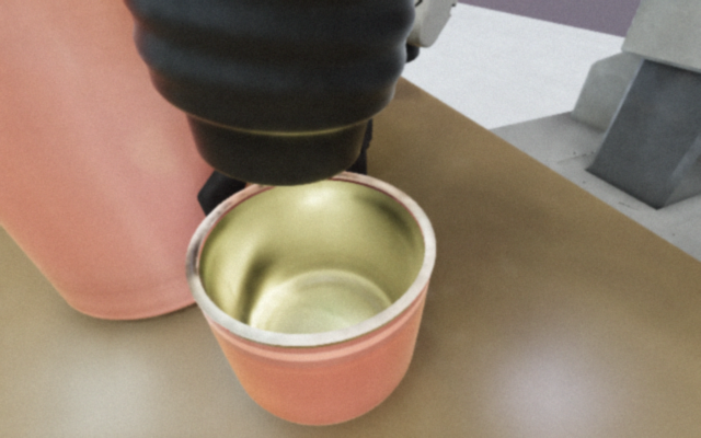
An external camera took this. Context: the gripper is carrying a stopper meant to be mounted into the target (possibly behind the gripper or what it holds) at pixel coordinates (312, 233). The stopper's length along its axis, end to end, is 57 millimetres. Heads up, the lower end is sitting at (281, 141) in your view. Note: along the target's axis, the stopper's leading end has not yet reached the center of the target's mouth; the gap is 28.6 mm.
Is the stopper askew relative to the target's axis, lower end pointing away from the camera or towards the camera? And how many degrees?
away, 4°
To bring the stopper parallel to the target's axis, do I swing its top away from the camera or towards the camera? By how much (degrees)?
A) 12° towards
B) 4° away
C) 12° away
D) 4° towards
B
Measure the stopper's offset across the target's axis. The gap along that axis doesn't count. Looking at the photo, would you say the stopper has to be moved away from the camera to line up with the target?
Yes
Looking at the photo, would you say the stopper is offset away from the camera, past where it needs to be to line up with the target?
No
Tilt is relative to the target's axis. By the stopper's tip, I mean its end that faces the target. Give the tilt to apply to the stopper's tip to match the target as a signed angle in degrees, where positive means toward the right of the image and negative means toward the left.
+7°
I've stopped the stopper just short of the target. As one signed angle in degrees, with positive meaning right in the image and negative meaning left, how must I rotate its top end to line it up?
-7°
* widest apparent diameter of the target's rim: 232 px
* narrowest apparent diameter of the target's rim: 156 px
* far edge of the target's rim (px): (303, 174)
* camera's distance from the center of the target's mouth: 9.1 cm
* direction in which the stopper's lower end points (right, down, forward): [-0.12, 0.74, 0.67]
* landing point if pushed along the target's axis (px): (297, 243)
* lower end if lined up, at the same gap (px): (301, 133)
